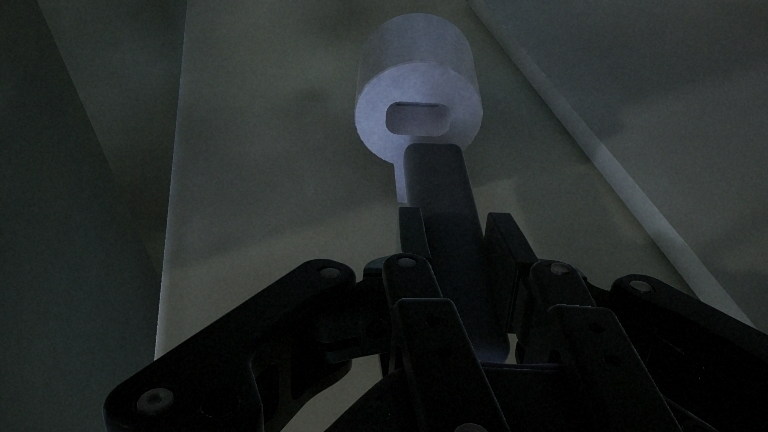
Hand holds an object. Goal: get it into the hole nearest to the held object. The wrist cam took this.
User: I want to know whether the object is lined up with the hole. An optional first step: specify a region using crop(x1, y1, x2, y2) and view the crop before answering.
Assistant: crop(280, 70, 600, 390)
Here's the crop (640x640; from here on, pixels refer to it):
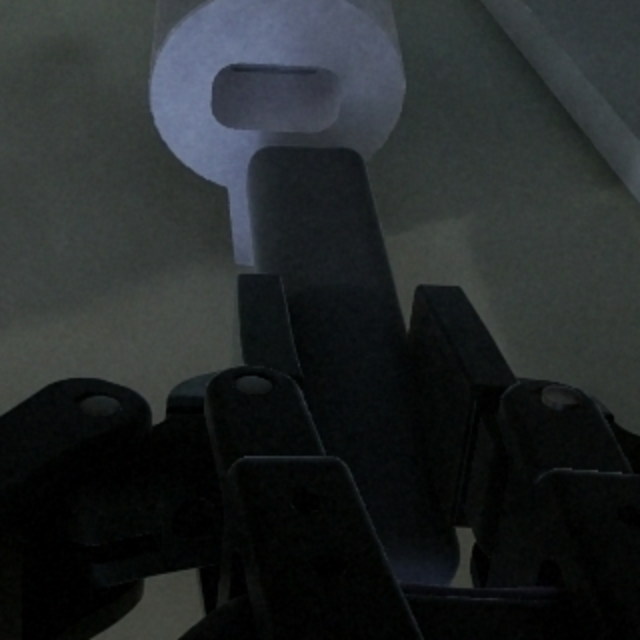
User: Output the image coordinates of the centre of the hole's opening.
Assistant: (276, 99)
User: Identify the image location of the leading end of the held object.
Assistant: (303, 163)
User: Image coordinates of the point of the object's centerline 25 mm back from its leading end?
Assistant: (317, 245)
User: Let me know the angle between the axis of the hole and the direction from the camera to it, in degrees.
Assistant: 36
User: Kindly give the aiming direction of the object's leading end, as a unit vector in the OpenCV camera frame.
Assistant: [-0.04, -0.70, 0.71]
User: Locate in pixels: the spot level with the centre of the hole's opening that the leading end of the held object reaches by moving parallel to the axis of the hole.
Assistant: (301, 140)
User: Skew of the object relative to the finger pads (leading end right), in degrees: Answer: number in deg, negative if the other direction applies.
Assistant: -3
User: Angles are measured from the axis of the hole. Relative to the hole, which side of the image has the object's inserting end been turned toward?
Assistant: Left
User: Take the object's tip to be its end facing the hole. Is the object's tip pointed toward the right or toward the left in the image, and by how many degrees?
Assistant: Toward the left, 4°
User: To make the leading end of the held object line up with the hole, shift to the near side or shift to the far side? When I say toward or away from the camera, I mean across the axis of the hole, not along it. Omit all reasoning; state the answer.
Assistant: Near side
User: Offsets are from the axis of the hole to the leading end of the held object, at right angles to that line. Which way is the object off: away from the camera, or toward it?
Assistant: away
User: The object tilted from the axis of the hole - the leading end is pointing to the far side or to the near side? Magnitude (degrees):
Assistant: 1° to the far side
